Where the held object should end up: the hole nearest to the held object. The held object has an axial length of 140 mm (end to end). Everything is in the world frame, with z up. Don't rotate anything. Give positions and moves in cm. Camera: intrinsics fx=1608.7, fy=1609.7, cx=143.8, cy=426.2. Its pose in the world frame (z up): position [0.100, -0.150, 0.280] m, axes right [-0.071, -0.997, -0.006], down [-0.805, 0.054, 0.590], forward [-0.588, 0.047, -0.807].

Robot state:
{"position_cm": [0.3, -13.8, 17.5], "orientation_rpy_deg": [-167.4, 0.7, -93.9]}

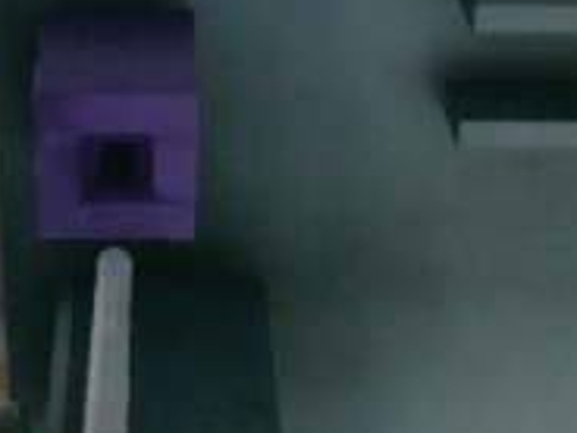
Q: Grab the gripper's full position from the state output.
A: [0.3, -13.8, 17.5]

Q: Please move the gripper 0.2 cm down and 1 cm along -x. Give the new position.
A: [-0.7, -13.8, 17.3]

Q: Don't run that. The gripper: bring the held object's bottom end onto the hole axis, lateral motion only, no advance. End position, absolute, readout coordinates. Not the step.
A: [1.2, -13.9, 17.5]
